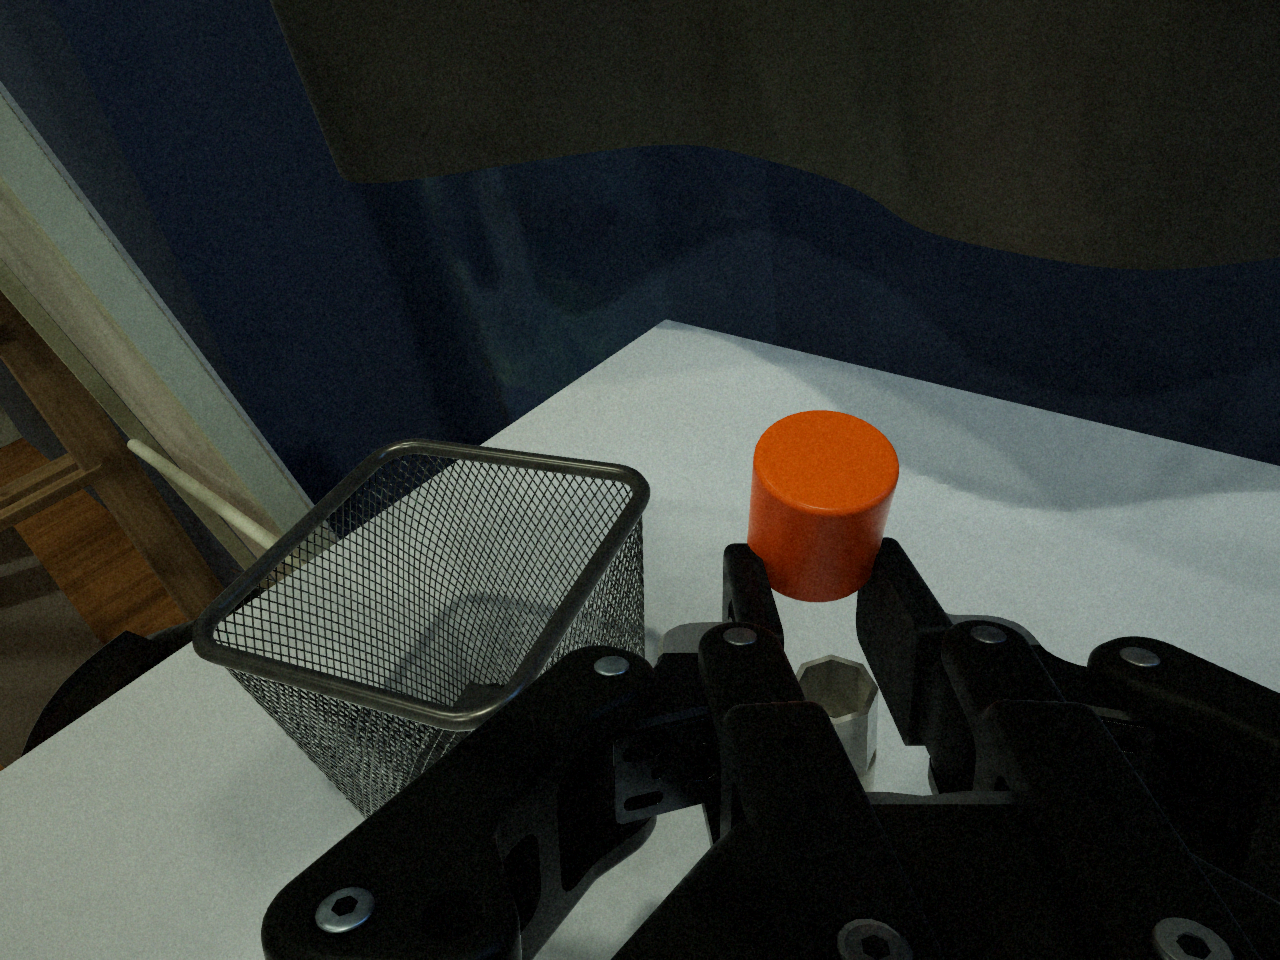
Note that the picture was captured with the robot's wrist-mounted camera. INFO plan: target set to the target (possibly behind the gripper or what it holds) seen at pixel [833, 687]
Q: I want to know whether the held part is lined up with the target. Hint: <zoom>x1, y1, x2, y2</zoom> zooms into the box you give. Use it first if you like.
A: <zoom>620, 330, 1070, 780</zoom>
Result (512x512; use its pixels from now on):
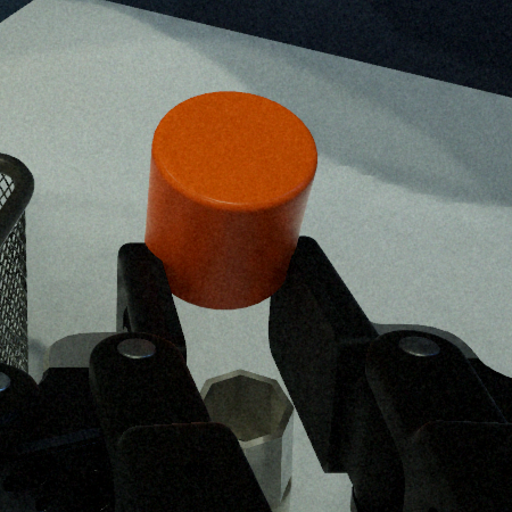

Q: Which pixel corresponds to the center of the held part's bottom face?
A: [216, 252]

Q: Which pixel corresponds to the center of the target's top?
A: [243, 407]

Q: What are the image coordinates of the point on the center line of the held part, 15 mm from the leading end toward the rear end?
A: [226, 194]

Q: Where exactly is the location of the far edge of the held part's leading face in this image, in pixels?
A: [217, 197]

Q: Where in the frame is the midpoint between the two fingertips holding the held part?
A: [212, 287]

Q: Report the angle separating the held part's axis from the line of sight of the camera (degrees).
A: 38

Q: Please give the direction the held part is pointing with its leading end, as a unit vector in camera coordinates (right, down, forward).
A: [0.05, 0.67, 0.74]

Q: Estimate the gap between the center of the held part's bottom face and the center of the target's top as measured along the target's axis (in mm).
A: 42.3

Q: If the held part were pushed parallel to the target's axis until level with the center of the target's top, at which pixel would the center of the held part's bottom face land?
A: [223, 414]

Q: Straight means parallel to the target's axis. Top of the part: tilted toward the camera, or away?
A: Toward

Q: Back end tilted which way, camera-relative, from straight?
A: Toward the camera.

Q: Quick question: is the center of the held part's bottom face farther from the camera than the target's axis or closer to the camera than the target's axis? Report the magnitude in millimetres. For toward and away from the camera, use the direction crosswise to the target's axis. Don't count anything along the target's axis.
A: 1.9 mm closer

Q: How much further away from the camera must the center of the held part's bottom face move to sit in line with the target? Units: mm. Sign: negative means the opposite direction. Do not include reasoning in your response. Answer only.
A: 1.9

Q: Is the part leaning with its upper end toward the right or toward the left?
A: Its upper end is leaning toward the right.

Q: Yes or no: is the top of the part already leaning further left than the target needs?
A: no

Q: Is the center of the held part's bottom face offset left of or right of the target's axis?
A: left

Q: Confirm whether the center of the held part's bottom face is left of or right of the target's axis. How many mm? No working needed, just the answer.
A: 3.9 mm left
